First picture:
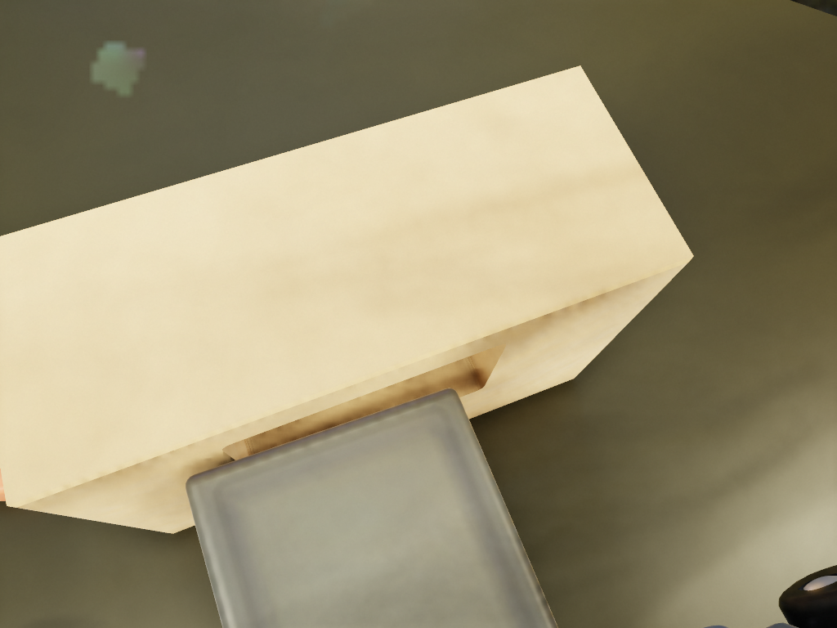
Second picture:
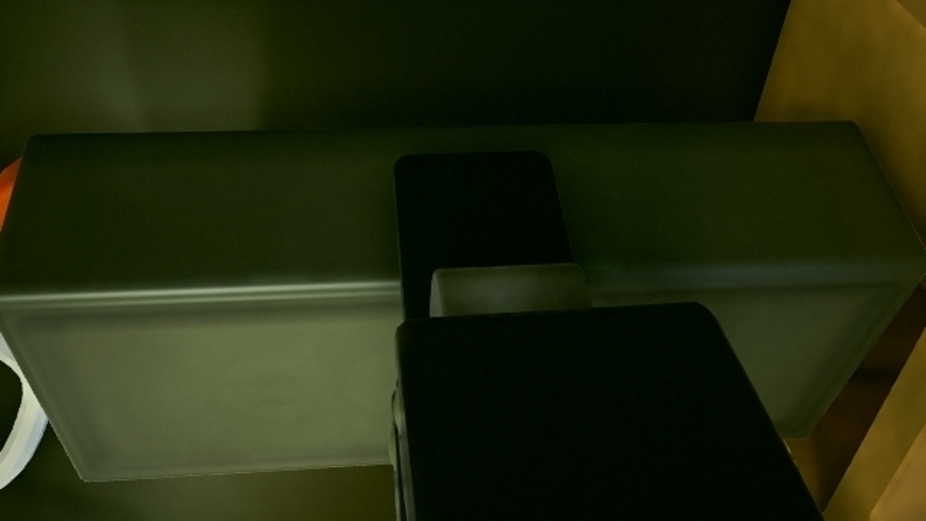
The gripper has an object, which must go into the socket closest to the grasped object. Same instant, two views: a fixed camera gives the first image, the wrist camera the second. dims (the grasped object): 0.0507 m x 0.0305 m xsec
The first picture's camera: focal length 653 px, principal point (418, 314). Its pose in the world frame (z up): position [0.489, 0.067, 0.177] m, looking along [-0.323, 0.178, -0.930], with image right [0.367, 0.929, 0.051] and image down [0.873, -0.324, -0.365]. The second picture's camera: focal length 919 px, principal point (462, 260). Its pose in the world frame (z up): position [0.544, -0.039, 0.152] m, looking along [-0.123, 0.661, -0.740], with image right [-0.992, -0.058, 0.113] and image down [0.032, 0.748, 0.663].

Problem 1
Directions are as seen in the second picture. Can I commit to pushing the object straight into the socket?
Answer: No. Twist the object 9.2° counterclockwise, as seen from its rear end. Move the object 10 mm down in the image and 5 mm farther from the camera. Then slide it straight in.
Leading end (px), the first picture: (323, 446)
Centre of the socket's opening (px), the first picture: (371, 413)
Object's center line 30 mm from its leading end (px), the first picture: (376, 600)
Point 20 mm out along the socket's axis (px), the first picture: (408, 513)
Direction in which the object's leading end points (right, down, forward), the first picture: [-0.37, -0.87, 0.32]
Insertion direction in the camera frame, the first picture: [-0.37, -0.87, 0.32]
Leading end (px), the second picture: (832, 288)
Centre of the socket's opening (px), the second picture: (830, 350)
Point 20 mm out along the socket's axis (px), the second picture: (720, 355)
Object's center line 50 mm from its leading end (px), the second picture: (541, 300)
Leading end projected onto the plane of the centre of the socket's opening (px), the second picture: (841, 288)
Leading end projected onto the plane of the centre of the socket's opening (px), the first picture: (320, 437)
